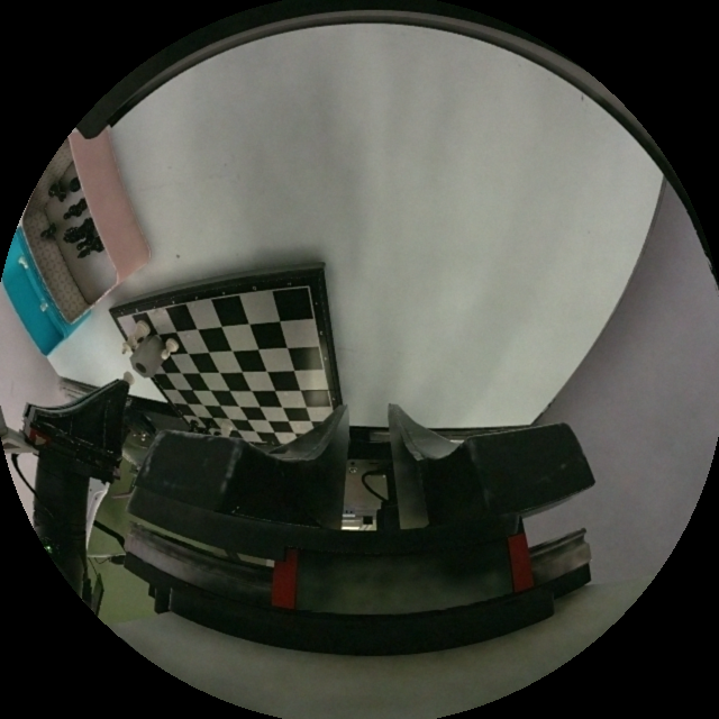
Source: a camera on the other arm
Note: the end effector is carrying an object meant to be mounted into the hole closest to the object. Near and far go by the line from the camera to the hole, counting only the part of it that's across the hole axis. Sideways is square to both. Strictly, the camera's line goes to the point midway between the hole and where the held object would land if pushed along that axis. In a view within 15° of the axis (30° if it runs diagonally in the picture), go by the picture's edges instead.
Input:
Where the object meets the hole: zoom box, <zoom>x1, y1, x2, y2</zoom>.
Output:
<zoom>70, 310, 190, 430</zoom>
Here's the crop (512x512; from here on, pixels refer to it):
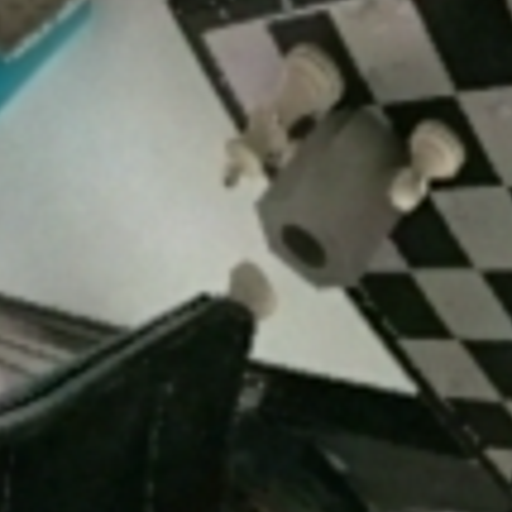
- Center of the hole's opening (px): x=303, y=246
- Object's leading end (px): x=258, y=286
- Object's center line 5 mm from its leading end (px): x=245, y=296
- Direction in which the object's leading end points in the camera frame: [0.12, -0.45, 0.89]
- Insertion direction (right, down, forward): [0.00, -0.67, 0.74]
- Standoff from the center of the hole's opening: 0.018 m
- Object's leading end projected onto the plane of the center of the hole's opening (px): x=292, y=237
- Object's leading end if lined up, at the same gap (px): x=269, y=295

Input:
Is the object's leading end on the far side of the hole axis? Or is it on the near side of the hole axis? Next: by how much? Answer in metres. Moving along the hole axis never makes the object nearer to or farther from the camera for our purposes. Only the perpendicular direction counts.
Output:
Hard to tell from this view: probably between 0.005 m to the near side and 0.008 m to the far side. I'd look again from closer, or from another side.
